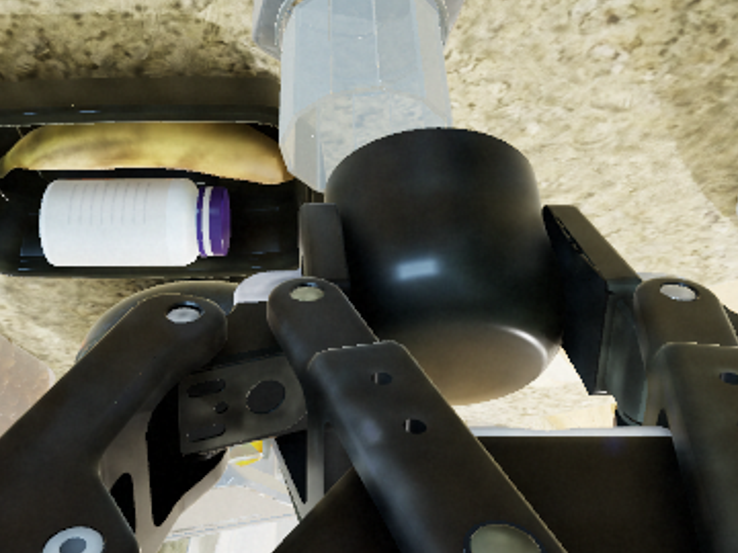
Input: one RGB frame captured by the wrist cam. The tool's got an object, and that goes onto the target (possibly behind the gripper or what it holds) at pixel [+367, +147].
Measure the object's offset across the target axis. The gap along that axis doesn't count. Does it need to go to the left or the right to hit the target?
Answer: left
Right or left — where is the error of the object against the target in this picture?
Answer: Right
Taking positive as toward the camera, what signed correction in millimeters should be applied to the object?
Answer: +3.2 mm
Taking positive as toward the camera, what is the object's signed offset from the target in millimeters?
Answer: -3.2 mm
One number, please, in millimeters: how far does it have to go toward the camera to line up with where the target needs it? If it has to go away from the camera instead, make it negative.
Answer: +3.2 mm
